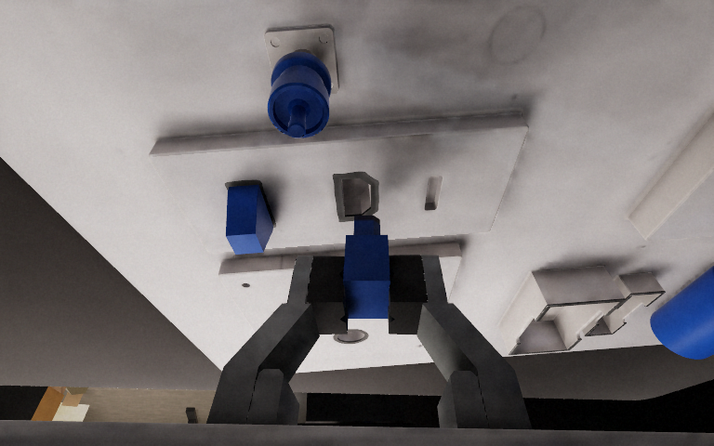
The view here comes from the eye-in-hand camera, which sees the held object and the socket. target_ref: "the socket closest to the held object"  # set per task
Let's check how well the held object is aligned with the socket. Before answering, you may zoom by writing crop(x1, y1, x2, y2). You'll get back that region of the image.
crop(250, 110, 460, 320)
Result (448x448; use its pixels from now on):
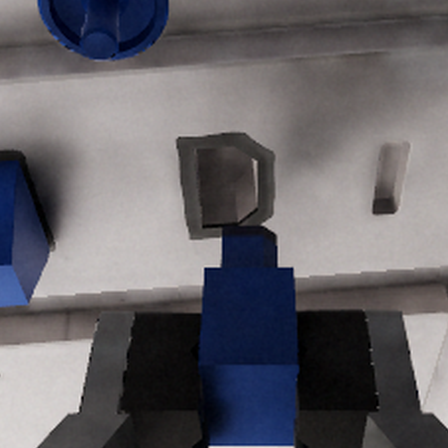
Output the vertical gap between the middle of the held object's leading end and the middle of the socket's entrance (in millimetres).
13.5
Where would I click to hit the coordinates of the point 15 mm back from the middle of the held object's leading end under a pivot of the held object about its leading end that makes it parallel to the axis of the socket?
(259, 341)
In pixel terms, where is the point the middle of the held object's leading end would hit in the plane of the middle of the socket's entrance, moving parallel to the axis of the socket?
(244, 201)
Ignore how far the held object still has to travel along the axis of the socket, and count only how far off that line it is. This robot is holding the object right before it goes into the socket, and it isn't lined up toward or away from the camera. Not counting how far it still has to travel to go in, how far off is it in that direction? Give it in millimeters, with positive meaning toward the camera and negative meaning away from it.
-3.1 mm
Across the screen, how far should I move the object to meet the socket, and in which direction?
2.5 mm to the left
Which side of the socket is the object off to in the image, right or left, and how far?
Right, 2.5 mm
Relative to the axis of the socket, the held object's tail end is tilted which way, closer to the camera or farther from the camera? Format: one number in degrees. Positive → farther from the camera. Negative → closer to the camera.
-1
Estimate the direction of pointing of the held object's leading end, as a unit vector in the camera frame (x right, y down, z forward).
[0.03, -0.73, 0.68]
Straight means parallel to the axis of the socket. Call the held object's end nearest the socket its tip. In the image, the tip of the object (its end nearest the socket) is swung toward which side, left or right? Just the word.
right
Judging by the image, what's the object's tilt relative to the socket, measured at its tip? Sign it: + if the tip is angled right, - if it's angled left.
5°
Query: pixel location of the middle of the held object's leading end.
(250, 261)
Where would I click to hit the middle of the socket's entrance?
(228, 189)
